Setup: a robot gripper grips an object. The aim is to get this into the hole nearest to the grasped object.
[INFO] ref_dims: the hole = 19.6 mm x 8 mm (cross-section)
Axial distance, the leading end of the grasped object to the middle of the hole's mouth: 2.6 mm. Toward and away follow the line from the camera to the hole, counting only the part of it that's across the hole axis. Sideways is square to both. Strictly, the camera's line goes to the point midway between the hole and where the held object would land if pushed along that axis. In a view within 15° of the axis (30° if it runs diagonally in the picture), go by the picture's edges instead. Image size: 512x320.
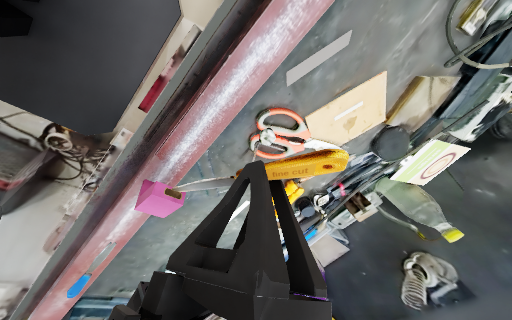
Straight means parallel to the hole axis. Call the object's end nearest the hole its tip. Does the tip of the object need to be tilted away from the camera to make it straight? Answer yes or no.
no

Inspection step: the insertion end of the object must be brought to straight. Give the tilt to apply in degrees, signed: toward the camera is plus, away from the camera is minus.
10.4°

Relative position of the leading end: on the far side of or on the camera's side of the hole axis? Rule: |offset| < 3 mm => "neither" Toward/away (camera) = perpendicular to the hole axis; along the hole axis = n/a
neither

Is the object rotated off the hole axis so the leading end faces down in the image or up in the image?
up

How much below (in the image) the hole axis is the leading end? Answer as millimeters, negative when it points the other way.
-3.1

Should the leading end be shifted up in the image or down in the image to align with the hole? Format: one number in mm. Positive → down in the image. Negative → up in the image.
3.1

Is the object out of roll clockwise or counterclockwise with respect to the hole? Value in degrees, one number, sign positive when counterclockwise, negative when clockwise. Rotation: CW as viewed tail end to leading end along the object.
-1.3

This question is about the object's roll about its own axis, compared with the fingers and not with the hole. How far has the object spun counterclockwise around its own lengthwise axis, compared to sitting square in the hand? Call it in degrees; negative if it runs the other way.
-0.5
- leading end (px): (173,190)
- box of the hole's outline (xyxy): [164, 187, 181, 199]
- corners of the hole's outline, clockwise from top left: (166,187), (181,193), (180,199), (164,193)
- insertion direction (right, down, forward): [-0.72, 0.47, 0.52]
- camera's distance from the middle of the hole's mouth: 24.0 cm
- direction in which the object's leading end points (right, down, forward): [-0.77, 0.18, 0.61]
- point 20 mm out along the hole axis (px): (182,187)
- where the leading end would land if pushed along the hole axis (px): (172,190)
